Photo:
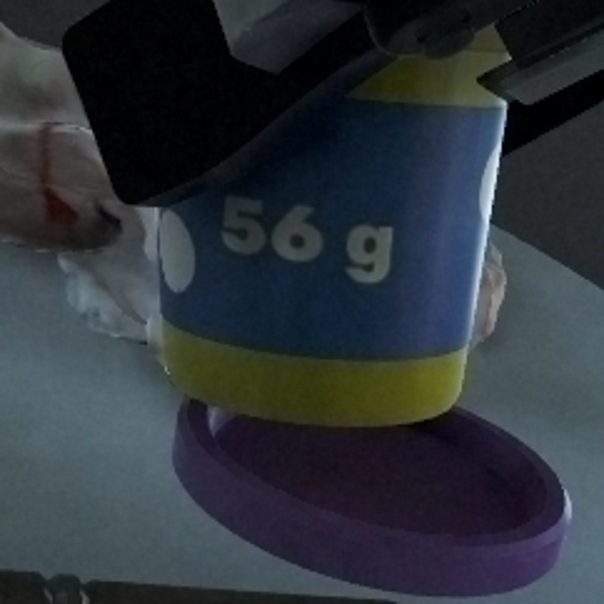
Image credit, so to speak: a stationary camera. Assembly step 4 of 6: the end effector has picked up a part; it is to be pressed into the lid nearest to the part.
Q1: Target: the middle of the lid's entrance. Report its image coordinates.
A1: (379, 448)
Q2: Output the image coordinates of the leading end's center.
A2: (312, 384)
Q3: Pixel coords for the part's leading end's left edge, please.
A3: (162, 368)
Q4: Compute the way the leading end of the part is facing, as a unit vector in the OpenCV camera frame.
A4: [-0.10, 0.98, 0.20]
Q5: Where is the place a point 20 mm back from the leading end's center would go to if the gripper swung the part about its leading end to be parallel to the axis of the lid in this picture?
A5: (350, 235)
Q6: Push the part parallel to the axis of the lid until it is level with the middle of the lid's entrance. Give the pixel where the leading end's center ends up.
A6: (304, 419)
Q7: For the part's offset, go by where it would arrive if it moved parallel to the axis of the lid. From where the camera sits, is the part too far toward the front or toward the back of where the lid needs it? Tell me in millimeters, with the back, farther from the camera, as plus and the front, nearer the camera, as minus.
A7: +3.4 mm
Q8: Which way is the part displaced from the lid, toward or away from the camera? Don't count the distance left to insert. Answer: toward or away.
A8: away
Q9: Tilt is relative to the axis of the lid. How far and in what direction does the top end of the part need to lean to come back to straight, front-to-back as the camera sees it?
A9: 5° toward the camera
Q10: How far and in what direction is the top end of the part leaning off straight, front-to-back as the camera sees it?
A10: 5° away from the camera
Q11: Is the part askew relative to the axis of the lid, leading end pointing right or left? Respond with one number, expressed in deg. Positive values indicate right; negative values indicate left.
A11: 9
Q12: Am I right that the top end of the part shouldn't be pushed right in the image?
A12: No
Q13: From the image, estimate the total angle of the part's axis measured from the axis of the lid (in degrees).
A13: 10
